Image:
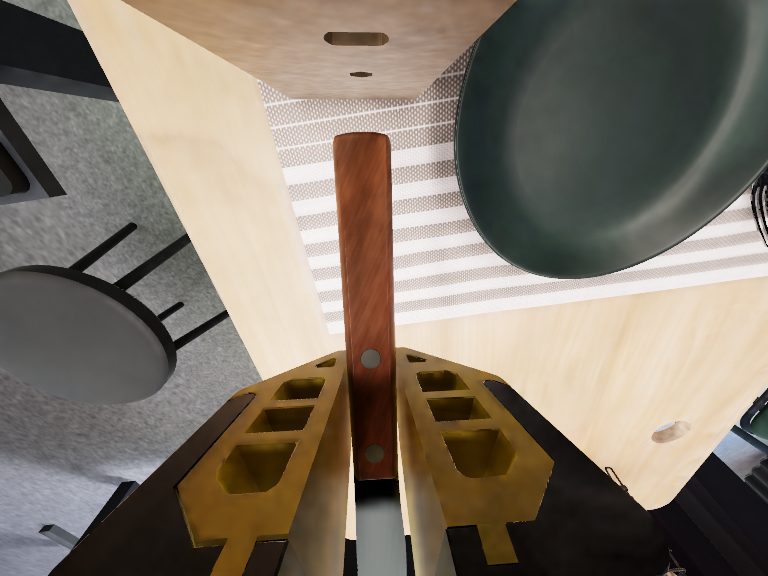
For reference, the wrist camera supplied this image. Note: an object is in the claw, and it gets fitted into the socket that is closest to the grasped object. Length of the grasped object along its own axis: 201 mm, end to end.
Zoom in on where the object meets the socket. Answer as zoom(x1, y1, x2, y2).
zoom(150, 0, 570, 420)
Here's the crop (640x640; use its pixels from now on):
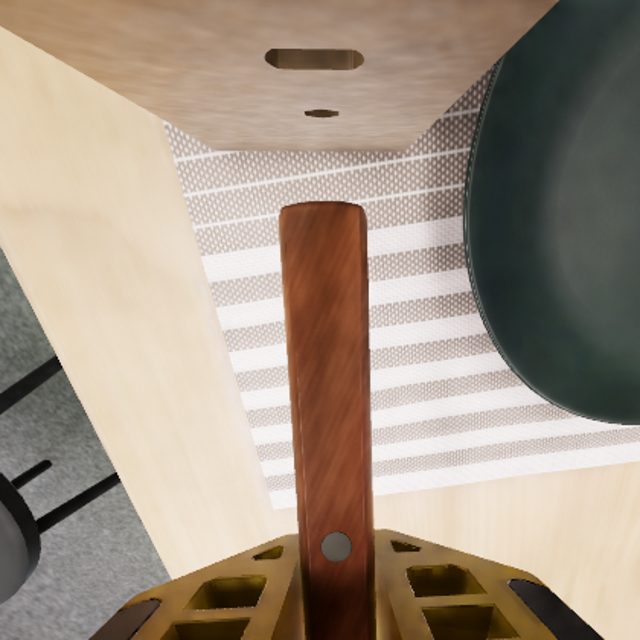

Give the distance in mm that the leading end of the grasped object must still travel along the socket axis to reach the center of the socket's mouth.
22.8 mm

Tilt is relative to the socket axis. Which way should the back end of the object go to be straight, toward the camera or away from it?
Away from the camera, by 27.0°.

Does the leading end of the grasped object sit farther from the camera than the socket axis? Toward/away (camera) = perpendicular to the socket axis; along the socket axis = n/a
no

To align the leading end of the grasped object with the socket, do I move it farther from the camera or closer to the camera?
farther

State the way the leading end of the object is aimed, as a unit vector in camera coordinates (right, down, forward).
[-0.04, -1.00, -0.03]

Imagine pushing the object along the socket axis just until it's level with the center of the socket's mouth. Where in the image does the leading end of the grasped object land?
(315, 41)

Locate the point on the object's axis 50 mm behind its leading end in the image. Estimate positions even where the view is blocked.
(334, 473)

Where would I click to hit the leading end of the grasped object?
(322, 206)

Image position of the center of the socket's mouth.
(314, 60)
